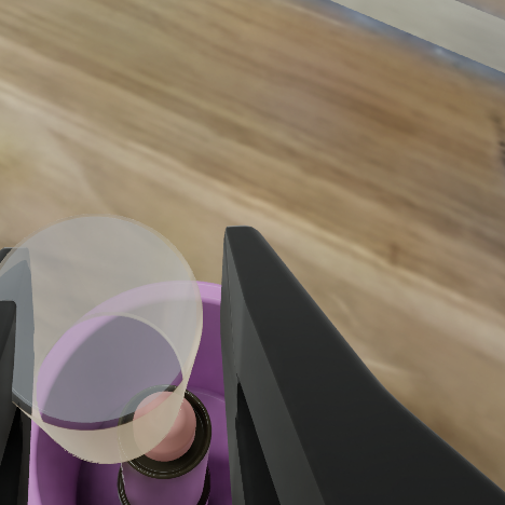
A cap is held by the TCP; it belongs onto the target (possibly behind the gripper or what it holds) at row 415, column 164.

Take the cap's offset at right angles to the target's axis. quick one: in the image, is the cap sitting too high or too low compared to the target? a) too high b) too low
b

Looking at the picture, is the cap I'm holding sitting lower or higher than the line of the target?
lower

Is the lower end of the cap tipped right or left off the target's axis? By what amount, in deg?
left, 1°

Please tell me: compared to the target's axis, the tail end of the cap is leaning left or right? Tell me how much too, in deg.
right, 1°

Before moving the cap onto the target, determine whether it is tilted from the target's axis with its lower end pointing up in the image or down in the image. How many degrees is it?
up, 9°

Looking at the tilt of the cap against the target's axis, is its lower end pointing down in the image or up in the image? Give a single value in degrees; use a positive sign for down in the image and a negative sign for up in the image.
-9

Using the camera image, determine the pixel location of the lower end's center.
x=110, y=387

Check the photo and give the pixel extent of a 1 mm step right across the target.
6.1

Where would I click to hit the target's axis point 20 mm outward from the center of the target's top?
x=166, y=382

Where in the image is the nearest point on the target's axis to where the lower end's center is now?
x=168, y=358

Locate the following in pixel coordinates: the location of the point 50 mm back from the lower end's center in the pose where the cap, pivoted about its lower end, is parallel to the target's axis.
x=97, y=251

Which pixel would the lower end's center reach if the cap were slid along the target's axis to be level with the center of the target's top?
x=114, y=440
